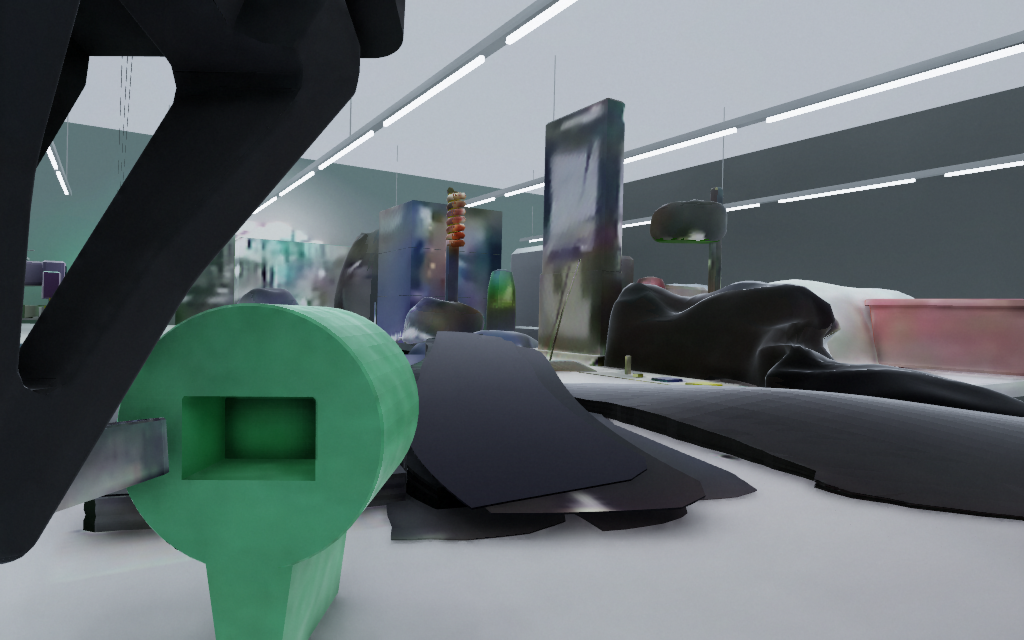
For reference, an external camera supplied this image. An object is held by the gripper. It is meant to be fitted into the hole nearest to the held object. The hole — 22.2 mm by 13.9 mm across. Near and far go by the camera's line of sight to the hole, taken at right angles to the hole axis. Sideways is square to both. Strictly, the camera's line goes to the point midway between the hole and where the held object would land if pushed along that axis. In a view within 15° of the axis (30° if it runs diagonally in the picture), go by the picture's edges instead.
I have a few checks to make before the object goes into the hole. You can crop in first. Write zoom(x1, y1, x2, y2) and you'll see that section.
zoom(0, 70, 570, 640)
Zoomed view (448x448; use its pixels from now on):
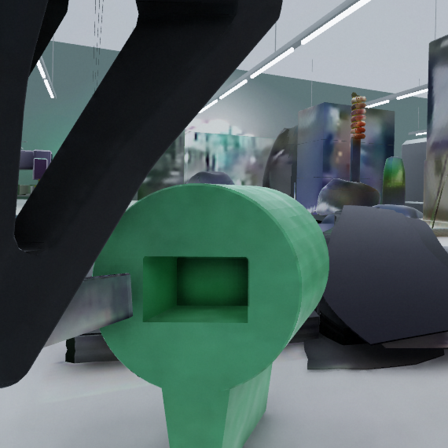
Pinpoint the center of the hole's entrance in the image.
(195, 289)
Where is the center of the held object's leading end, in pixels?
(108, 295)
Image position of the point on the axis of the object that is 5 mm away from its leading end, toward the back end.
(93, 298)
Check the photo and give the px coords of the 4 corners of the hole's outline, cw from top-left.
(143, 256), (248, 257), (247, 322), (142, 322)
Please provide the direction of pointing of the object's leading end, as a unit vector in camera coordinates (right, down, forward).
[-0.01, 0.08, 1.00]
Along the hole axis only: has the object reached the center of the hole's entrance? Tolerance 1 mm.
No
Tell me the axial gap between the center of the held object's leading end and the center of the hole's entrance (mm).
8
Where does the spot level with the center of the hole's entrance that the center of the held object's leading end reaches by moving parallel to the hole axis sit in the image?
(130, 287)
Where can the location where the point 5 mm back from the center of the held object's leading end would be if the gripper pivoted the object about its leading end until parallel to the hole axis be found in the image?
(92, 301)
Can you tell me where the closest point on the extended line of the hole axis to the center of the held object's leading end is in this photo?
(178, 297)
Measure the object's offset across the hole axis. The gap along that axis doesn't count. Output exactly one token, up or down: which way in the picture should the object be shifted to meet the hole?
down
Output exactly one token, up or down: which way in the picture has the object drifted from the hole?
up
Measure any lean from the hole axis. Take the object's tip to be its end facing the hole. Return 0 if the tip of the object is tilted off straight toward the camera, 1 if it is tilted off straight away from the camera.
1
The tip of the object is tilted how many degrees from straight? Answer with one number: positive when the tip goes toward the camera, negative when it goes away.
-3°
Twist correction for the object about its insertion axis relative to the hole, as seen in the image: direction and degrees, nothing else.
clockwise 6°
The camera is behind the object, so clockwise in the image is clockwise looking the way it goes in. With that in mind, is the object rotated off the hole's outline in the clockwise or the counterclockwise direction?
It's rotated off in the counterclockwise direction.
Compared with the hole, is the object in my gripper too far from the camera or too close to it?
It's too far from the camera.
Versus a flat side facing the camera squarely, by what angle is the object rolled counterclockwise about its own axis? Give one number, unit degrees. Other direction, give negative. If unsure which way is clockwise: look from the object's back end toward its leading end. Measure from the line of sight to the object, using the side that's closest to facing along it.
-5
